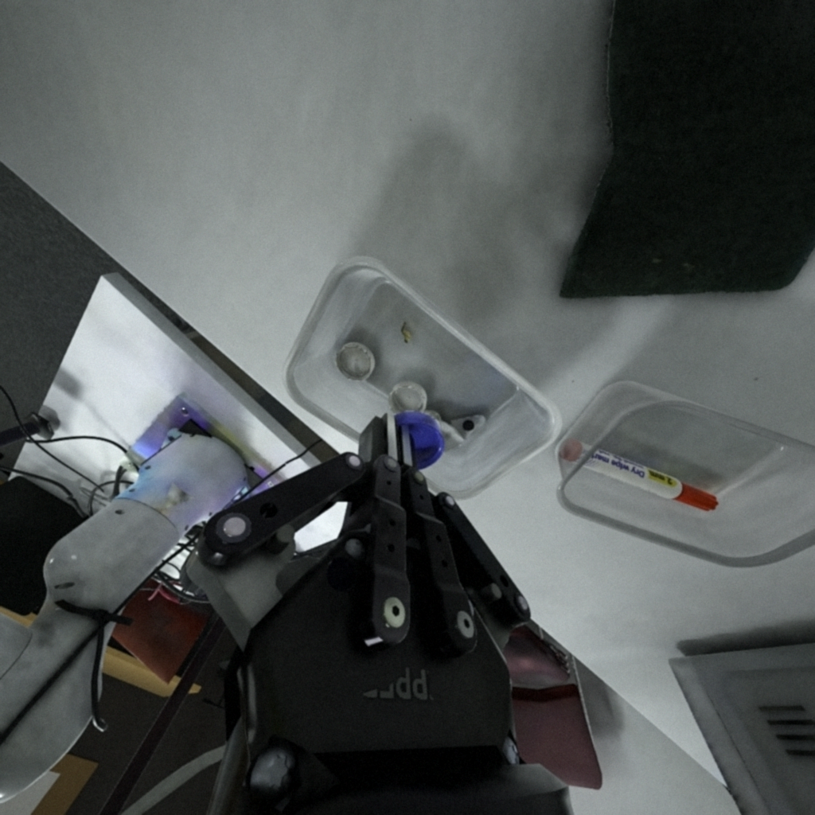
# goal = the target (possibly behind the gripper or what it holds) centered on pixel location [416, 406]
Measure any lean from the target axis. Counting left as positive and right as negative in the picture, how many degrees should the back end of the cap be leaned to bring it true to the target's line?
14°

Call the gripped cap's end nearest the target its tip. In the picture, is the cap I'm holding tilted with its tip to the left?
Yes

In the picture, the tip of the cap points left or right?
left

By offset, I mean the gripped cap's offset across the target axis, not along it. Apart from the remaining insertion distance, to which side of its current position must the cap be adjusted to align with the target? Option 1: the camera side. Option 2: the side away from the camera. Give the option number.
1
